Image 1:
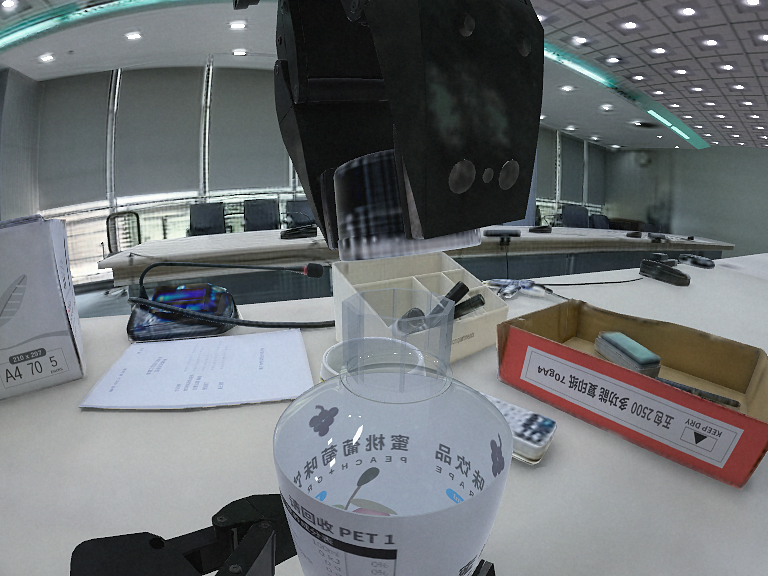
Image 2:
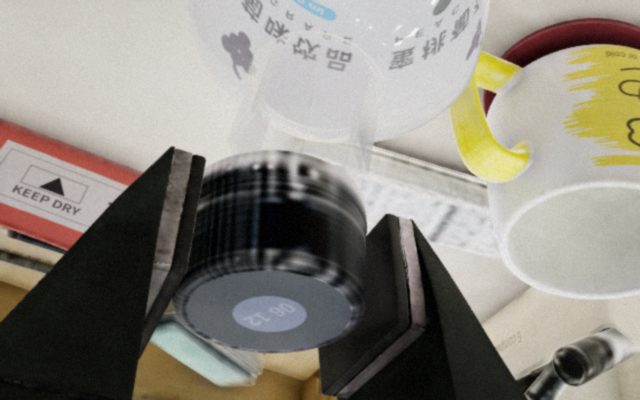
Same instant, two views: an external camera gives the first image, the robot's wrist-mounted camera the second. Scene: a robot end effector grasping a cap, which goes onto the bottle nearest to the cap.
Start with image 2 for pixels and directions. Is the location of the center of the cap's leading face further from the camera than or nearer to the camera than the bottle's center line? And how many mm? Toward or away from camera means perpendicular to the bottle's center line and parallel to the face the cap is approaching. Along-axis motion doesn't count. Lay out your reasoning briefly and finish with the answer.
Image 2: leading end at (274, 210), bottle at (296, 158)
Image 1: leading end at (411, 251), bottle at (399, 301)
Let g be the gap along the axis, d the offset away from image 2's camera, and s the offset to the right in image 2
s ≈ -1.4 mm
In image 2 it looks 9.8 mm out along the axis: 0.74 g + 0.67 d + 0.01 s = 9.8
In image 1 it looks 2.4 mm across the axis (right is positive): 0.68 d - 0.73 s = 2.4
Solving: g = 11.4 mm, d = 2.0 mm
Answer: 2.0 mm further
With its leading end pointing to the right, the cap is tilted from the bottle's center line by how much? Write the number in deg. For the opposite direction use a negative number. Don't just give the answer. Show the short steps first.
Leading end at (274, 210)
20 mm back along its center line: (269, 313)
If it were straight, that would be at (245, 309)
The difference has a component of 23.4 px to the right
At about 6.48 px/mm, that's 23.4 / 6.48 = 3.6 mm
Its rear end leans asin(3.6 / 20) = 10° that way, so its leading end points to the left
Answer: -10
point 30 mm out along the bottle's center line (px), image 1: (401, 168)
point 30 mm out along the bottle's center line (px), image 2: (258, 297)
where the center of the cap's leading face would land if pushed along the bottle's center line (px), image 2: (287, 162)
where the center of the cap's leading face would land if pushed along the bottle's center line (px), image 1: (409, 300)
